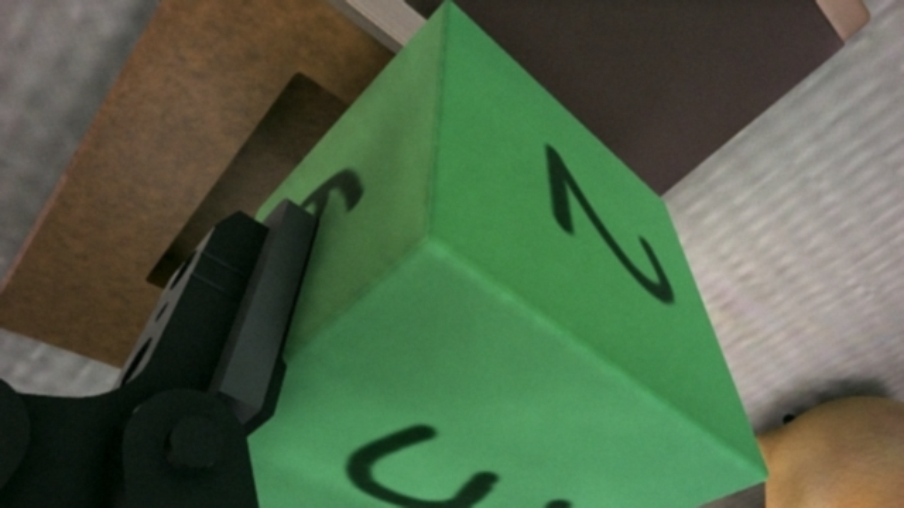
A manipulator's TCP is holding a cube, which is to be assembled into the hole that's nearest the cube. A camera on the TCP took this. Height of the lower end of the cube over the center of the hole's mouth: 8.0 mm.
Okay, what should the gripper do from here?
Tilt the cube's rear end 9° right, pivoting on its leading end. Move the cube 29 mm left and 18 mm away from the camera. Then slide it straight in.
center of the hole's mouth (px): (342, 255)
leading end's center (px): (458, 205)
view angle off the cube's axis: 37°
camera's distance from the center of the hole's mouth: 15.6 cm
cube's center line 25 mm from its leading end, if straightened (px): (476, 279)
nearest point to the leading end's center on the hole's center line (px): (342, 276)
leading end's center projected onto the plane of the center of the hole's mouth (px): (454, 185)
